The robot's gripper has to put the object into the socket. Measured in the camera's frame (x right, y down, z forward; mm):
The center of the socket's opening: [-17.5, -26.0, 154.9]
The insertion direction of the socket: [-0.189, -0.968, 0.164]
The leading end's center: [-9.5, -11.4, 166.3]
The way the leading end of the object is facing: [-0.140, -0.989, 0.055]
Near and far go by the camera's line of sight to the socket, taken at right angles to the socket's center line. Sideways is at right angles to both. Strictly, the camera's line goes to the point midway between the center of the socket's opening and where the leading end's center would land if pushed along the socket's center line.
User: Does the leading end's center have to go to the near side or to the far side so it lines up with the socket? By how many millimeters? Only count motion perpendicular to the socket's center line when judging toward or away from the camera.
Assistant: near side, 13 mm
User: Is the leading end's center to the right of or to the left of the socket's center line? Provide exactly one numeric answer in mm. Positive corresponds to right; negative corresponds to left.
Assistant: 6
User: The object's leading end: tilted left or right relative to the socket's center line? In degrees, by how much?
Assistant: right, 3 degrees
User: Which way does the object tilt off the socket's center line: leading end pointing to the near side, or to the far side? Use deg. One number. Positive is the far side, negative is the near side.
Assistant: -6
